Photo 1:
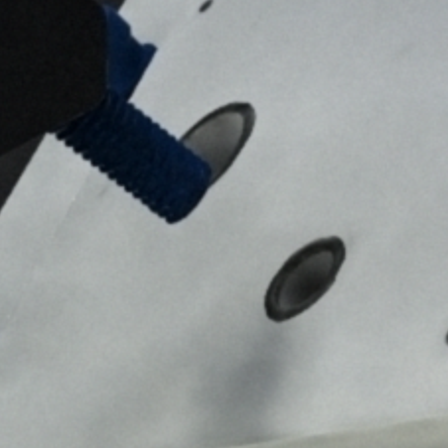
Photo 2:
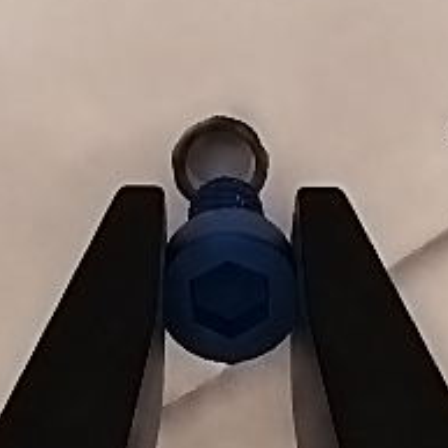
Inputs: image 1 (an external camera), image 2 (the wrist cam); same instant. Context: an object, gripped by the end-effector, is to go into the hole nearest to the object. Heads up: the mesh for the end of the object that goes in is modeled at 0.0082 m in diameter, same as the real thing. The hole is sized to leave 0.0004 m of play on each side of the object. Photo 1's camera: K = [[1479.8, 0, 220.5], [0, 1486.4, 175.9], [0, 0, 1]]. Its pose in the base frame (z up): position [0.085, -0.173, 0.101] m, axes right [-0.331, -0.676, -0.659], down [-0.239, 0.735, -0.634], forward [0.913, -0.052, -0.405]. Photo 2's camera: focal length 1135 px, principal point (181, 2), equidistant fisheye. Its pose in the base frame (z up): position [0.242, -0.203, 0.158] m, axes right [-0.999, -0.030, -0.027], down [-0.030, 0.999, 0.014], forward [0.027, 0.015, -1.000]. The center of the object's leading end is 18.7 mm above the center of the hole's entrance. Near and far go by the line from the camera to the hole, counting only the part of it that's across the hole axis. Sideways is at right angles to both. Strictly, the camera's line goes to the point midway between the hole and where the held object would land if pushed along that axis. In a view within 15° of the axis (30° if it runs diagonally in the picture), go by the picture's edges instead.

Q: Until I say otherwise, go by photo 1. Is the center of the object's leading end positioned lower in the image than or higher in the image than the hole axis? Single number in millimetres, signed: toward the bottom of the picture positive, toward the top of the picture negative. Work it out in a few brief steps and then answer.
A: Leading end at (188, 193), hole at (303, 277)
Gap along the axis ≈ 18.7 mm
Pushed straight in, it lands at (293, 292)
Its miss has a component of 17.9 px toward the bottom of the picture
Scale that way ≈ 8.38 px/mm
Offset = 17.9 / 8.38 = 2.1 mm
=> +2.1

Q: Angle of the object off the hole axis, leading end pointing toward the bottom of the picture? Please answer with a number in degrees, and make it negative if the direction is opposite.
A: -5

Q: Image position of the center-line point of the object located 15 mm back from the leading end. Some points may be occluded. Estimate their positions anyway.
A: (90, 117)

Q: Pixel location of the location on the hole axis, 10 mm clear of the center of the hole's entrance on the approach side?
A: (249, 225)

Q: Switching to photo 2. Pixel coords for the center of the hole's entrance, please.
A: (219, 165)

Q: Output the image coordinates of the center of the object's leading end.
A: (225, 210)

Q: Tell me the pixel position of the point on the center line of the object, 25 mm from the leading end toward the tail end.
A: (229, 289)

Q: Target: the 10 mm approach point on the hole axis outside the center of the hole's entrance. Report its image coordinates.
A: (220, 178)

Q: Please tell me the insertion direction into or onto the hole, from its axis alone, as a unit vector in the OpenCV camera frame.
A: [0.03, -0.01, 1.00]

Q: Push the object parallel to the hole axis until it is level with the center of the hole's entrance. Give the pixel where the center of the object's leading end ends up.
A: (223, 182)

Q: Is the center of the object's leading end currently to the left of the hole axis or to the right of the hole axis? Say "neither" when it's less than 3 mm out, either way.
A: neither

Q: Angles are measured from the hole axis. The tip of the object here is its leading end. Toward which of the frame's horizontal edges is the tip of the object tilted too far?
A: Toward the top edge
